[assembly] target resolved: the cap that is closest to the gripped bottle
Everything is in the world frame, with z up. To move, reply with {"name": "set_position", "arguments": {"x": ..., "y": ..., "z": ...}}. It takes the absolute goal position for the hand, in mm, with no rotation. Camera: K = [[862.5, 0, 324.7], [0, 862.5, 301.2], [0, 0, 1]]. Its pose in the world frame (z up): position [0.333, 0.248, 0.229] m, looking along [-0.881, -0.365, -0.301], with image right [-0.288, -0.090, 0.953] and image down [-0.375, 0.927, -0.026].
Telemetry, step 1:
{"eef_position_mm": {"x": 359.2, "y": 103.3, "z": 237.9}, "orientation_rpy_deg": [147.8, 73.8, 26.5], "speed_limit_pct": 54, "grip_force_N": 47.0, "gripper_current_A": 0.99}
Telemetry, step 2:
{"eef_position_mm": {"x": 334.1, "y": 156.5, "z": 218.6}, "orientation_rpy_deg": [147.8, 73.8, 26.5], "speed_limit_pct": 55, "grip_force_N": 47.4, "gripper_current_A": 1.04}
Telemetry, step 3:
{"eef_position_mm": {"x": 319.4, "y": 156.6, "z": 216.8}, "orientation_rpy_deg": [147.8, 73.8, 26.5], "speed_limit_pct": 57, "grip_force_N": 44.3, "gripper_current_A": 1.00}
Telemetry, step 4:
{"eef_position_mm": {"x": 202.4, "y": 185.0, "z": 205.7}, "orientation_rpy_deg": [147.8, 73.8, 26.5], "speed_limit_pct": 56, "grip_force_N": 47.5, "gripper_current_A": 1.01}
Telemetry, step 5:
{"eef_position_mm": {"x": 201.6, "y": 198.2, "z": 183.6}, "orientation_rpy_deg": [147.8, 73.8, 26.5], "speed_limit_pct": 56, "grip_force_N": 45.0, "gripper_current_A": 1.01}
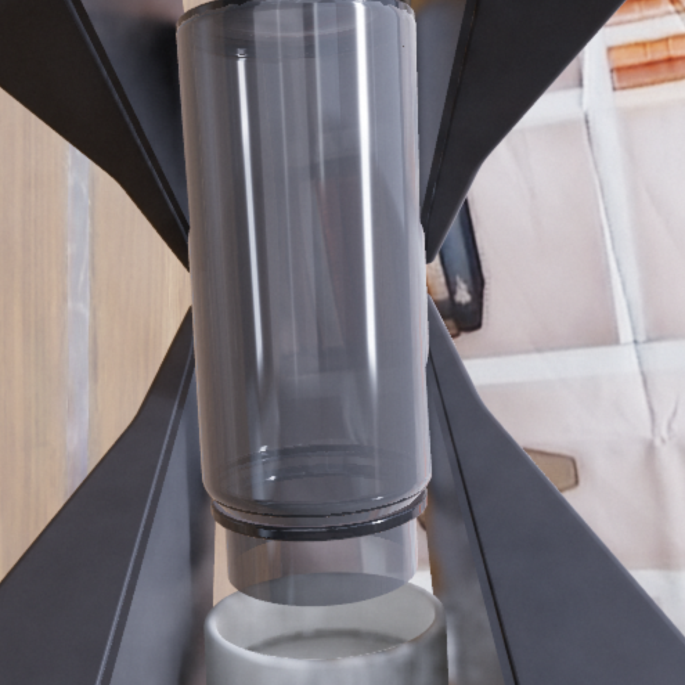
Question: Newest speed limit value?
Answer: 56%

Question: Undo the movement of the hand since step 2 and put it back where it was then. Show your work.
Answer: Now at {"x": 201.6, "y": 198.2, "z": 183.6}
Move by {"x": 132.5, "y": -41.7, "z": 35.0}
x: 201.6 + 132.5 = 334.1
y: 198.2 - 41.7 = 156.5
z: 183.6 + 35.0 = 218.6
=> {"name": "set_position", "arguments": {"x": 334.1, "y": 156.5, "z": 218.6}}

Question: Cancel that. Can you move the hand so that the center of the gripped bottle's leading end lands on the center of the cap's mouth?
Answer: {"name": "set_position", "arguments": {"x": 208.6, "y": 205.1, "z": 186.7}}
